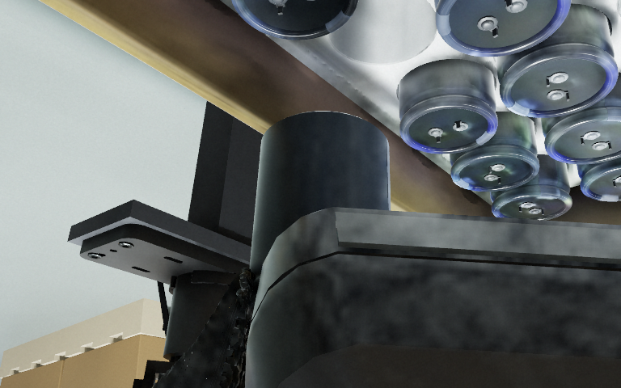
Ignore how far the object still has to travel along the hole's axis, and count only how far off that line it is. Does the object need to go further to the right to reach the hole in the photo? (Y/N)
Y

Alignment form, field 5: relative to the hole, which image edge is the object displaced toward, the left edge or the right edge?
Left edge

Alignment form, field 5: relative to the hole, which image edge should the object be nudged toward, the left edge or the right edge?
Right edge

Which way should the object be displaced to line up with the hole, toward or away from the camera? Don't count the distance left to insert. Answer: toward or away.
away

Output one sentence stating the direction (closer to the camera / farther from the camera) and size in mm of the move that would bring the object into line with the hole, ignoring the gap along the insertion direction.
Move it 11 mm farther from the camera.
